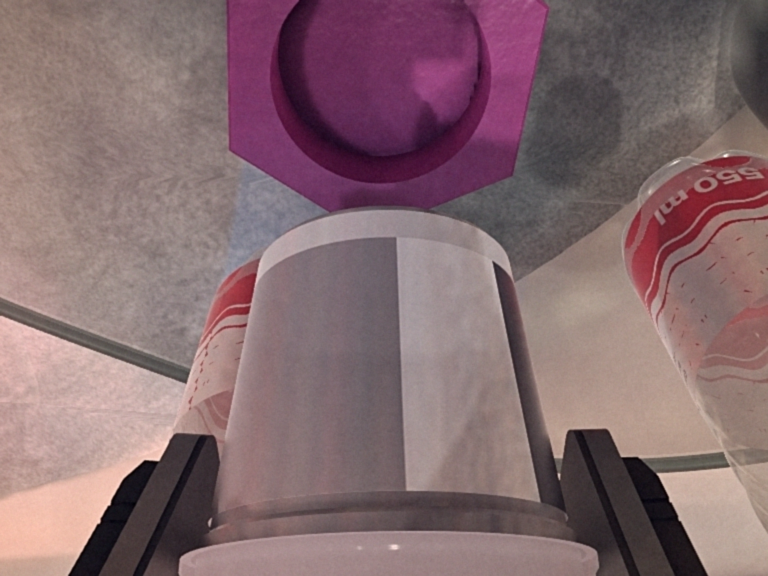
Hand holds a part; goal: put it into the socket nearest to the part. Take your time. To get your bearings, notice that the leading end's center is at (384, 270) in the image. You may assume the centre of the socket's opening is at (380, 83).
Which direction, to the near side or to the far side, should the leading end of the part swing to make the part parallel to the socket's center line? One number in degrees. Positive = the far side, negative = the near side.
29

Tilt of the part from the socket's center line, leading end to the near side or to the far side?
near side

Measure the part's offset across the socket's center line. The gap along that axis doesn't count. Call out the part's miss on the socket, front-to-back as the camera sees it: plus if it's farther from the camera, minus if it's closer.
+16.2 mm
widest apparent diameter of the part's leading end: 243 px
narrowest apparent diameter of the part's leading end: 117 px
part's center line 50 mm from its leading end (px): (387, 516)
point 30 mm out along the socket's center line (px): (382, 123)
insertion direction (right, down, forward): [-0.01, -0.56, 0.83]
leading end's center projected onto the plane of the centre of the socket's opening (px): (381, 138)
